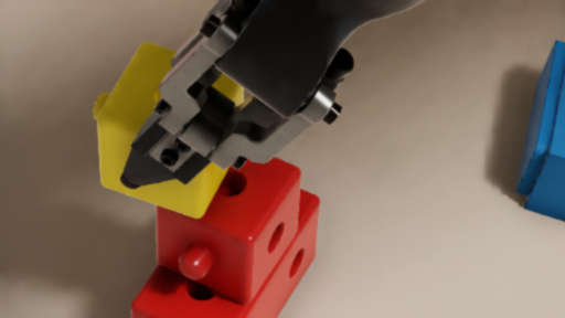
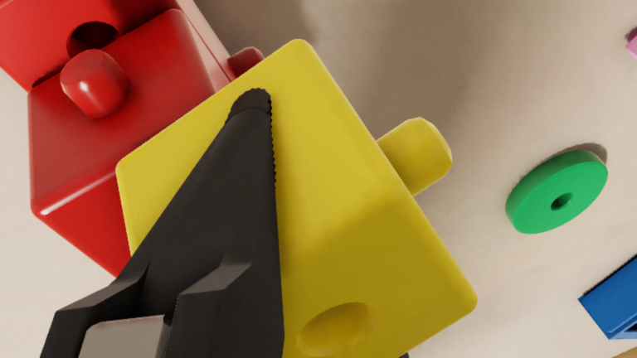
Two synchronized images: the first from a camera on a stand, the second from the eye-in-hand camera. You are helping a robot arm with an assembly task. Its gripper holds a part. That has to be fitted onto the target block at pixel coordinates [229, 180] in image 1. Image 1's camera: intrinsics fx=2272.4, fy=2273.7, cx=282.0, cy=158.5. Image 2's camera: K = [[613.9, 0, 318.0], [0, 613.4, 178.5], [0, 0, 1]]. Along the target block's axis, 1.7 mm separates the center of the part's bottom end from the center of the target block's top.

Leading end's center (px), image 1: (172, 165)
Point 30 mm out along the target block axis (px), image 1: (230, 119)
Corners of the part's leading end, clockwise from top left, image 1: (145, 109), (244, 143), (200, 223), (99, 187)
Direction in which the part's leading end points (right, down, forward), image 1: [-0.03, 0.62, 0.78]
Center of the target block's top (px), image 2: (180, 221)
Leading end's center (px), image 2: (261, 160)
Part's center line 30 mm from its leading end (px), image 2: (324, 300)
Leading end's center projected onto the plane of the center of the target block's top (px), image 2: (259, 154)
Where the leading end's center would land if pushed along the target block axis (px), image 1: (172, 168)
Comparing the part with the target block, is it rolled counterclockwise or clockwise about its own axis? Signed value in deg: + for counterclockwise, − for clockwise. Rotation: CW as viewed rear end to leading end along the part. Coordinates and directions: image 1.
5
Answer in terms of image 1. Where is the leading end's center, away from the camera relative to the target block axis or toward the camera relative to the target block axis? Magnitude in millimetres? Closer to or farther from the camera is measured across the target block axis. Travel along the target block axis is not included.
Away, 5.0 mm
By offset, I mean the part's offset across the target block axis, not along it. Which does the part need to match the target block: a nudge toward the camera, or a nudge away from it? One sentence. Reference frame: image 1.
It needs a nudge toward the camera.
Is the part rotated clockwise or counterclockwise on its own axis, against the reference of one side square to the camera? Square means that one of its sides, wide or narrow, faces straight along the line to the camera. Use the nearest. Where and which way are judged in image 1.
Clockwise
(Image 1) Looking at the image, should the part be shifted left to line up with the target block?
No
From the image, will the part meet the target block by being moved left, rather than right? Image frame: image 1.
No
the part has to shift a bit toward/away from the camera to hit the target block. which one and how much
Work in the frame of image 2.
away, 8.9 mm
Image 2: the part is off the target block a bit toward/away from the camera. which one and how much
toward, 8.9 mm
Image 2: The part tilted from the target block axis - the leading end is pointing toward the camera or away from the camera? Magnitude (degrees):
Away, 1 degree
